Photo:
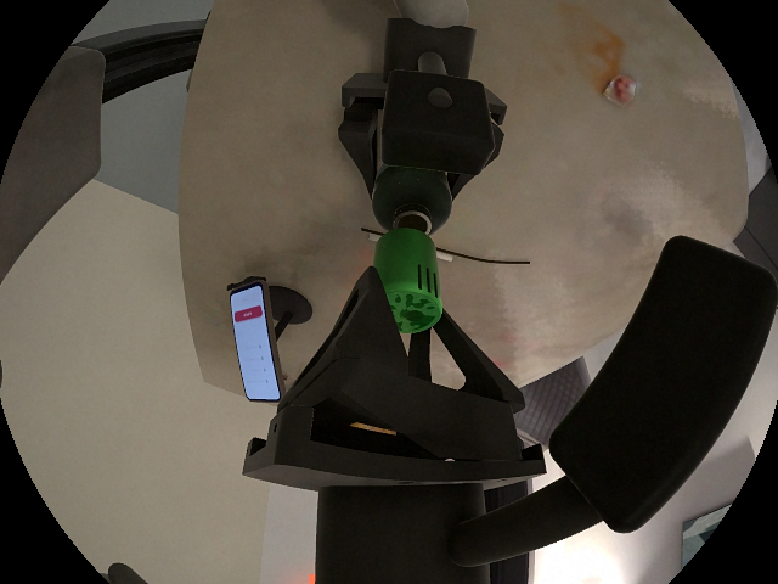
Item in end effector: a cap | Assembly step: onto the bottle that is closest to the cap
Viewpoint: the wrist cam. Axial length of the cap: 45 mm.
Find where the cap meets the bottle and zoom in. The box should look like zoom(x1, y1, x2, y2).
zoom(350, 160, 540, 350)
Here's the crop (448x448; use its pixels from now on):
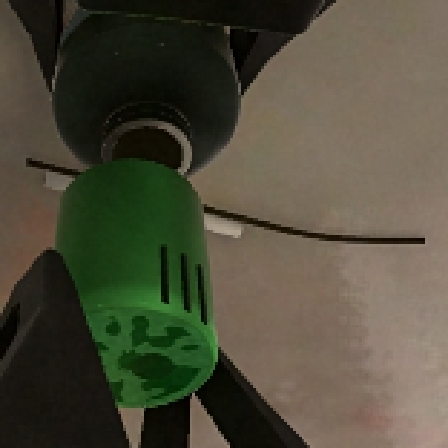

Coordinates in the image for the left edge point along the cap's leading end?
x=57, y=217

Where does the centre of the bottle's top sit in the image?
x=147, y=158

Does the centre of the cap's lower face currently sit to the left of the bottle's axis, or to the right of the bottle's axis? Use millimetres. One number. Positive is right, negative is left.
-4.5

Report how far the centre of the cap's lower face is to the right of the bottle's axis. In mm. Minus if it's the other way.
-4.5

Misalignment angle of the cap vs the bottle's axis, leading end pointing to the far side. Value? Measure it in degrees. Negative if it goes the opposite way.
0

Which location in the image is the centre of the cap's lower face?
x=130, y=216

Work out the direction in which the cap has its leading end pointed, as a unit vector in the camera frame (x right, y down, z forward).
[0.05, -0.76, 0.65]

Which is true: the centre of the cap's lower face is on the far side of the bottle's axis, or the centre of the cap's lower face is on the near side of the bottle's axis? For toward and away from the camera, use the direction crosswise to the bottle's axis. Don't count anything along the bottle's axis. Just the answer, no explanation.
near side

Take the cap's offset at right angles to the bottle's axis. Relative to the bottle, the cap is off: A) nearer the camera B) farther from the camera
A

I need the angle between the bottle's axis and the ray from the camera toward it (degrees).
36°

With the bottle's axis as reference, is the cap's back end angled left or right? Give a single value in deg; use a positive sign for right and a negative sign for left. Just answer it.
0

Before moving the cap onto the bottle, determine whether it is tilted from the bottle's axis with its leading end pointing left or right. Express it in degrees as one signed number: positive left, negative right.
0

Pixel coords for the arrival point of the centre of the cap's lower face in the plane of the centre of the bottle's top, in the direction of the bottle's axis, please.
x=131, y=152
